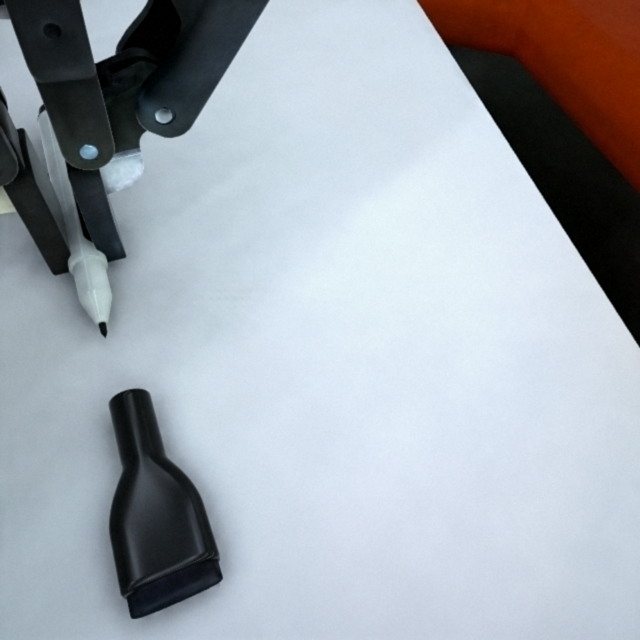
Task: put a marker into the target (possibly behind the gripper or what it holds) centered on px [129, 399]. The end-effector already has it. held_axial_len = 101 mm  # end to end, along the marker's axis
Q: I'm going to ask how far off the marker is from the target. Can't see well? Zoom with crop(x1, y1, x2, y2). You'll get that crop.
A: crop(0, 250, 240, 490)
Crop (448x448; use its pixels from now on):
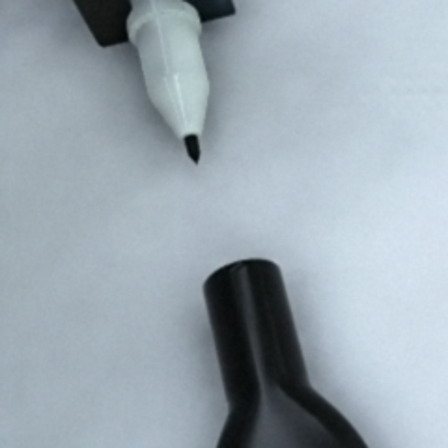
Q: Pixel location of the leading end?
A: (197,165)
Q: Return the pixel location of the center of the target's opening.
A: (241,278)
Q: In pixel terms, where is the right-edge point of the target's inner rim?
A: (275,269)
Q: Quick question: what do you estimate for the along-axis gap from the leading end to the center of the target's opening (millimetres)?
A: 21.9
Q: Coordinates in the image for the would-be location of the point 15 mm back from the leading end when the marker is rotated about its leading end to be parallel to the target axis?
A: (179,88)
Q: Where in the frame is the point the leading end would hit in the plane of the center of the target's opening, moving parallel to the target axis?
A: (226,293)
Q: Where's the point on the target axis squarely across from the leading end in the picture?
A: (210,149)
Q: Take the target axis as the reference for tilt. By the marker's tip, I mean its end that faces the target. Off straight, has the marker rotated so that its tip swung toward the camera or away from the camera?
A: Away from the camera
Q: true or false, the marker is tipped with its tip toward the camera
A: false
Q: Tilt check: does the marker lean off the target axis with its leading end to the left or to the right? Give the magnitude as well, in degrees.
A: 0°
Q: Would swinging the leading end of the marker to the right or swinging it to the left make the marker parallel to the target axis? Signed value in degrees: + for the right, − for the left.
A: 0
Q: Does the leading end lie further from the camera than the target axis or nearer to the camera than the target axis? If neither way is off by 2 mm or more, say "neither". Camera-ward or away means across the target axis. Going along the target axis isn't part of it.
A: Further
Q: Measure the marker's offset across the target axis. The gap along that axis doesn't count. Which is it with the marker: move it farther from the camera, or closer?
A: Move it closer to the camera, 3.0 mm.
